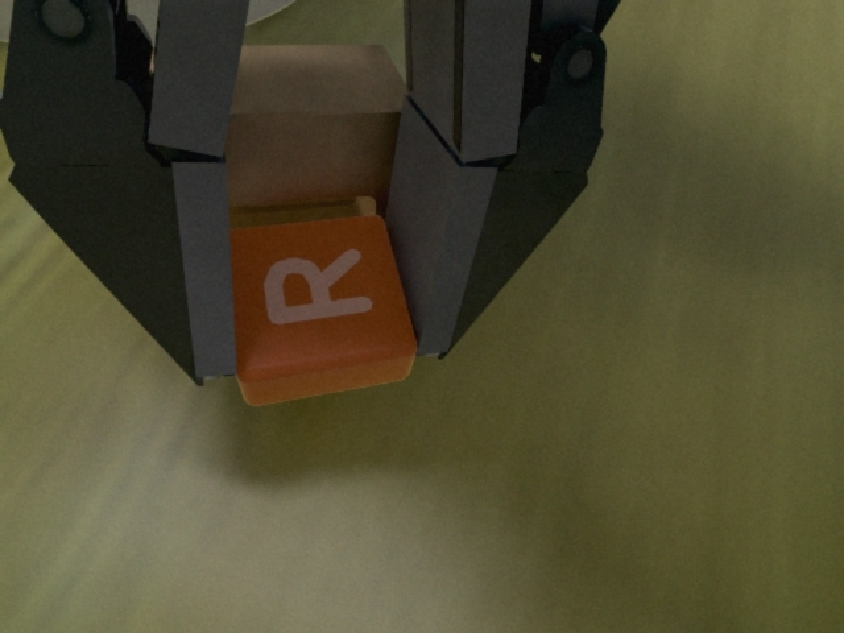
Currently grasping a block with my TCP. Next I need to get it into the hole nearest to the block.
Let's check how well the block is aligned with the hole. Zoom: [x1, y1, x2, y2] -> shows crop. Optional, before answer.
[110, 130, 460, 480]
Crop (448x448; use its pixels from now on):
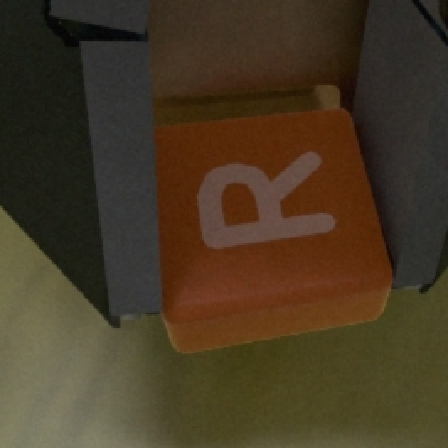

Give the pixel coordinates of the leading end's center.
(249, 140)

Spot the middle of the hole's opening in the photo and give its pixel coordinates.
(244, 130)

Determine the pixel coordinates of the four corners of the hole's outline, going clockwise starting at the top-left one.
(135, 99), (341, 82), (336, 156), (149, 176)

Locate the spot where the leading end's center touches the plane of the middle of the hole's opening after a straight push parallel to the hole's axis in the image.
(243, 114)

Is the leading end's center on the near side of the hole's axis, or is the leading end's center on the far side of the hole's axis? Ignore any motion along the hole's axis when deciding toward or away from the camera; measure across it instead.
near side

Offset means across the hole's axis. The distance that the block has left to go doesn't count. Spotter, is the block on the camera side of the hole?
Yes

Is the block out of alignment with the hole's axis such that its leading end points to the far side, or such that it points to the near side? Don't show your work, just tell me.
near side

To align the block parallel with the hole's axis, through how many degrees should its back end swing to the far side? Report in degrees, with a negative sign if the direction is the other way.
-15

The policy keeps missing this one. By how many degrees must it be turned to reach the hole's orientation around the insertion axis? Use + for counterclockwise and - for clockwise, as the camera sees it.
-2°

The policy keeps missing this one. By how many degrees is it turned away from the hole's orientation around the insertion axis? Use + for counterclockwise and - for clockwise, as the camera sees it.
2°

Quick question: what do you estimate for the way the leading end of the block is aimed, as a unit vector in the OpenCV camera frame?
[-0.24, -0.87, 0.44]

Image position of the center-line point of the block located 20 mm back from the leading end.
(270, 251)

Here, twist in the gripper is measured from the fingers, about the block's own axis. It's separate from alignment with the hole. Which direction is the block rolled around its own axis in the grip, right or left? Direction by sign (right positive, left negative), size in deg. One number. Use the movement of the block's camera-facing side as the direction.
-7

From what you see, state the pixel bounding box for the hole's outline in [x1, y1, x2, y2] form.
[135, 82, 341, 176]
